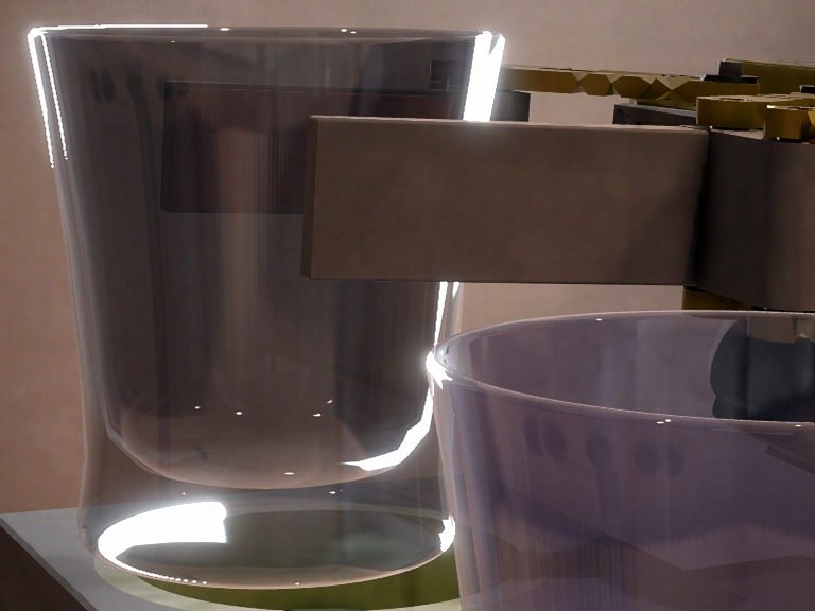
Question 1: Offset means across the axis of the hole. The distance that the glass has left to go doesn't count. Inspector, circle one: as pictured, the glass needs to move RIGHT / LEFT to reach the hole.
Right

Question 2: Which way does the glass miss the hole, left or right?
left

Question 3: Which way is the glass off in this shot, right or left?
It's off to the left.

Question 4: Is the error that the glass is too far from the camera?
Yes

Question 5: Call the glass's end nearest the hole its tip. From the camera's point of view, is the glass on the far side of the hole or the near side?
The far side

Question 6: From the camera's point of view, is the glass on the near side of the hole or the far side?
The far side.
